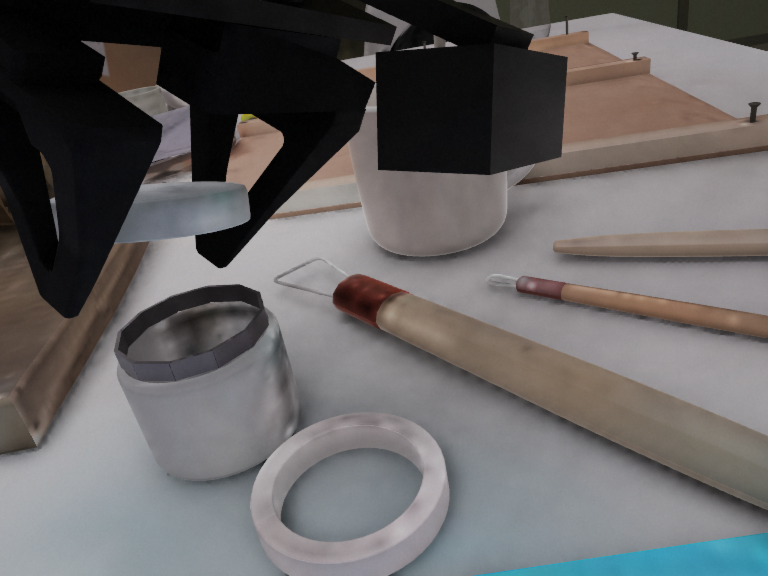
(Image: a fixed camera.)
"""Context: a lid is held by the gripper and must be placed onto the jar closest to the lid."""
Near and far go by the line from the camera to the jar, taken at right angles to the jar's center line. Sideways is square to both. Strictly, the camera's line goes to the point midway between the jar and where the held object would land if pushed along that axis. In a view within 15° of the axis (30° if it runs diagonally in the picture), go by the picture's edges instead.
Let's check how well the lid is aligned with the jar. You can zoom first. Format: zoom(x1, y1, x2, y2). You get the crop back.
zoom(0, 120, 390, 510)
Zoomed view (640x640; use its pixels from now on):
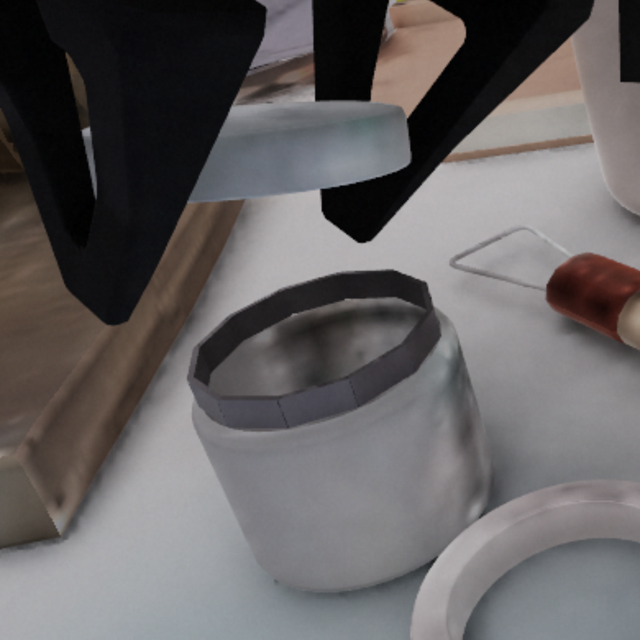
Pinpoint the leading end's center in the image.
(254, 172)
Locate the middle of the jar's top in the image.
(312, 328)
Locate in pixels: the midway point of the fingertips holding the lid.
(236, 263)
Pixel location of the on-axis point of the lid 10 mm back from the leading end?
(246, 121)
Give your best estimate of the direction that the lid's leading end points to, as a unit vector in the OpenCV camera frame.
[0.05, 0.96, 0.27]
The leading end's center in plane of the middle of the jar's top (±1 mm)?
no
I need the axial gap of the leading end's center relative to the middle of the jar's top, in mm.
39.3
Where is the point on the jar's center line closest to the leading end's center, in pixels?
(251, 163)
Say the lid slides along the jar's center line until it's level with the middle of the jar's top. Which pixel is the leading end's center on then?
(316, 340)
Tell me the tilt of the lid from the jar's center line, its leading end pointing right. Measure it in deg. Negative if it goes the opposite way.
-11
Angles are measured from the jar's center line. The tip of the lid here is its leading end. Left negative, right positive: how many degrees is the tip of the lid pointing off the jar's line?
-11°
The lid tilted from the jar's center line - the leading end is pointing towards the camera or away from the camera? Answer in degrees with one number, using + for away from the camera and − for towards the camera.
-8
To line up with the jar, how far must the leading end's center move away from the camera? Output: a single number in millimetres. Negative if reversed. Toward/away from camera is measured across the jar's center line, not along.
6.0
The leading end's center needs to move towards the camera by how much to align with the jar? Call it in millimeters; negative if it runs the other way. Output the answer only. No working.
-6.0
